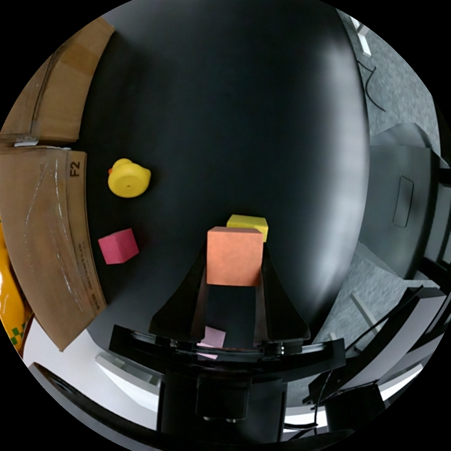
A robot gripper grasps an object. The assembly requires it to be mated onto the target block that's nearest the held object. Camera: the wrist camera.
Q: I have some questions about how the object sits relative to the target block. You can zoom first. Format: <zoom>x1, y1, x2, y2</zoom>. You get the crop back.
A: <zoom>180, 210, 280, 310</zoom>
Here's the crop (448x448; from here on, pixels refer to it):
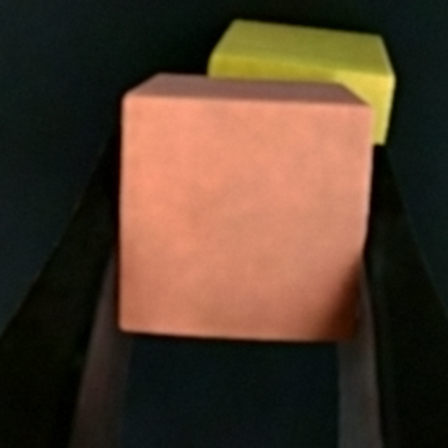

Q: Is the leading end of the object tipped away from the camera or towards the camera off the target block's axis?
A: Away

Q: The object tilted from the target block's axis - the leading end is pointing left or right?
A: Left

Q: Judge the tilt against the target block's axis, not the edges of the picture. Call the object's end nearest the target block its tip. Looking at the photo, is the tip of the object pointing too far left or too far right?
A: It's pointing too far left.
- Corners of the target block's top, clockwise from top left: x=207, y=52, x=395, y=75, x=366, y=243, x=192, y=219
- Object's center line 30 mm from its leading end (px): x=244, y=216
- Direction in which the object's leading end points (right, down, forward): [0.06, -0.08, 1.00]
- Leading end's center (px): x=246, y=172

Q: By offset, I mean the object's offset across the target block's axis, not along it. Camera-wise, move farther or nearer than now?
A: Nearer

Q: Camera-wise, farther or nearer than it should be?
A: Farther
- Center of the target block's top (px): x=290, y=151

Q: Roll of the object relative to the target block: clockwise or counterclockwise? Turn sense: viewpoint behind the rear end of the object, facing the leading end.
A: Counterclockwise

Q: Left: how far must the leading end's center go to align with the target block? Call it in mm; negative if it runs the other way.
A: -7.2

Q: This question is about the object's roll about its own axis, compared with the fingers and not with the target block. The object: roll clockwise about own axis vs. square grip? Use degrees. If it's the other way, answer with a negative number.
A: 0
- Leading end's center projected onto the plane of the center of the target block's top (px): x=249, y=160
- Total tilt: 12°
